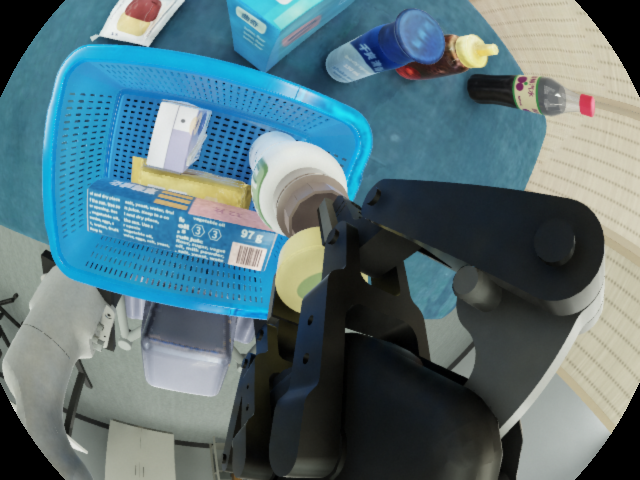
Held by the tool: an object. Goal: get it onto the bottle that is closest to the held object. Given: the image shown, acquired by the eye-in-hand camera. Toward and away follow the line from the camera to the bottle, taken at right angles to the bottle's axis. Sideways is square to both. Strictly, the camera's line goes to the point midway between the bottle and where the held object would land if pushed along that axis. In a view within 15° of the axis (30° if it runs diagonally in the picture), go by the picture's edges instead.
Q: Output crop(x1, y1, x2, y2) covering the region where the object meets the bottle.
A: crop(230, 170, 430, 370)
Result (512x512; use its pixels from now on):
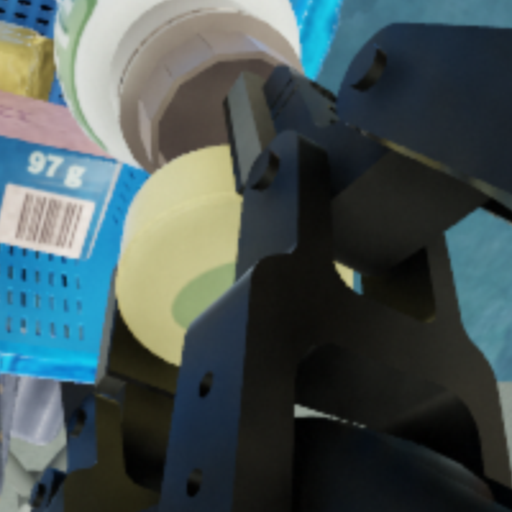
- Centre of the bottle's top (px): (236, 135)
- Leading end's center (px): (230, 236)
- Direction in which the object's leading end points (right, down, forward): [-0.06, -0.50, 0.86]
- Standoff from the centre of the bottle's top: 11 mm
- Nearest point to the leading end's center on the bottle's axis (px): (254, 160)
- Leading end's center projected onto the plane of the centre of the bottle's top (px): (215, 207)
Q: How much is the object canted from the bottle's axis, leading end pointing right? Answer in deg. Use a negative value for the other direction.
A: 12
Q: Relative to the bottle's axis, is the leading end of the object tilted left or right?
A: Right
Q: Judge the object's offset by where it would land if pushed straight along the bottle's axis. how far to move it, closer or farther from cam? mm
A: closer, 12 mm
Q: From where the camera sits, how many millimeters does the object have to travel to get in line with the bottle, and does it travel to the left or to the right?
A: 11 mm, to the right
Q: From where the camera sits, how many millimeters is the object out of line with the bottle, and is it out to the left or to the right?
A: 11 mm, to the left
